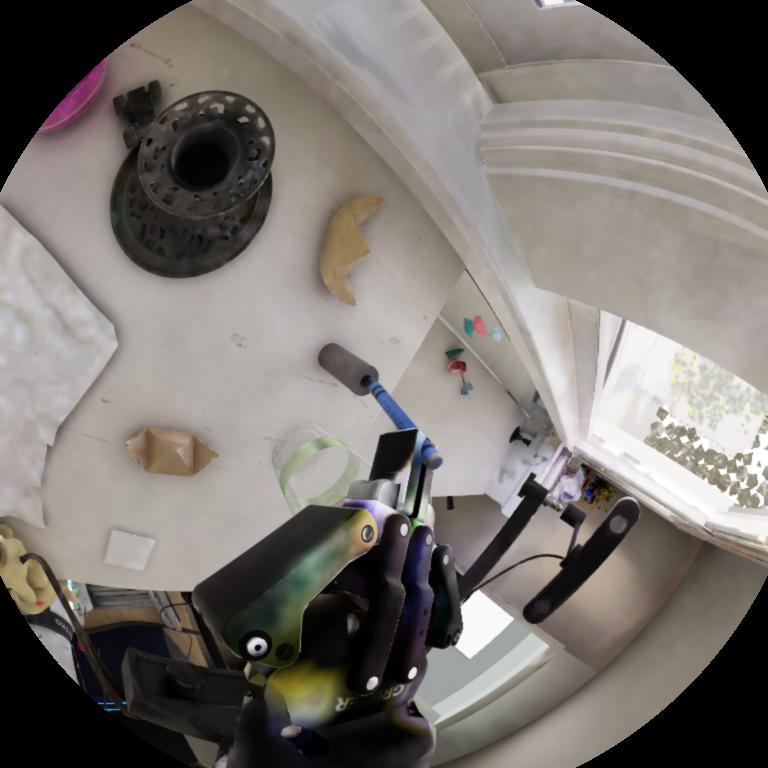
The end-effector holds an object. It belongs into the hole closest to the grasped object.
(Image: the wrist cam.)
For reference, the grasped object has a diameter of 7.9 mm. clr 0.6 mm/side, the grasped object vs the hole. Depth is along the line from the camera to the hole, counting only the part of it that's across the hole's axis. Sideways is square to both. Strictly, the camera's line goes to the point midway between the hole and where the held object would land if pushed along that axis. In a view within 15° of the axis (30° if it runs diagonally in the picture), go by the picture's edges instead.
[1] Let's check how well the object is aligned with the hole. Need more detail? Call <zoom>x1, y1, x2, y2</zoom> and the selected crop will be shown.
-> <zoom>350, 320, 450, 420</zoom>
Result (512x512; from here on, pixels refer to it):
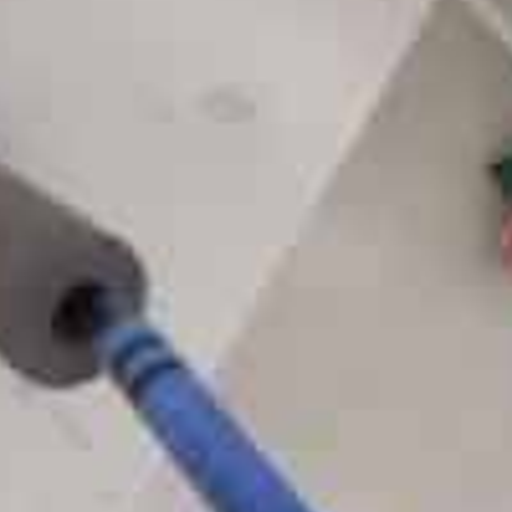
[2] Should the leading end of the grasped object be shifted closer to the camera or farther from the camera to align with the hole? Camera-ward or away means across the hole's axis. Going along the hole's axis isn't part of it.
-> farther
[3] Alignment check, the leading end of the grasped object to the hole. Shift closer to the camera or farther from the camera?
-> farther
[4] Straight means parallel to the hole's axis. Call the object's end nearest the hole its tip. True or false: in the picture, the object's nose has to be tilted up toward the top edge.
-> False
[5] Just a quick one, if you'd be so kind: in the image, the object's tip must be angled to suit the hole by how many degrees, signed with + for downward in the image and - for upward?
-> +9°
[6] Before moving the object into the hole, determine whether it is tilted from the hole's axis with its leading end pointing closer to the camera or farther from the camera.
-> farther
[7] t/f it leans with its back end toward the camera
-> true
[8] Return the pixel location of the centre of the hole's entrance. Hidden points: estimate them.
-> (81, 314)
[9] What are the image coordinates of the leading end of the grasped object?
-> (94, 304)
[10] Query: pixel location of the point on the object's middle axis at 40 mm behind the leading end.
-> (224, 468)
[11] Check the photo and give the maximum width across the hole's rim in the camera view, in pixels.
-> 72 px
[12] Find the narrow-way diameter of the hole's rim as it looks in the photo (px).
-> 51 px
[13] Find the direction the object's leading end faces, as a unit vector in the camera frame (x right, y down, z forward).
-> [-0.37, -0.43, 0.83]
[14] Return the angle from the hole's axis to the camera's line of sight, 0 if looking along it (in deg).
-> 45°
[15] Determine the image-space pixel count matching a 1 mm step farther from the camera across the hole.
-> 5.6
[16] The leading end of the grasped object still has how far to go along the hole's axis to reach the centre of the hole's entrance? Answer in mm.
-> 3.4 mm
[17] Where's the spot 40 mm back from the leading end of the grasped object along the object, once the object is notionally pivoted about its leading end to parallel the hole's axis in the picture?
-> (316, 458)
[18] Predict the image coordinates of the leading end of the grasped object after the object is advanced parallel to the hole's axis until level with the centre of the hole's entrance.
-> (78, 293)
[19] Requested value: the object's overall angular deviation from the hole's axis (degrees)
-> 17°
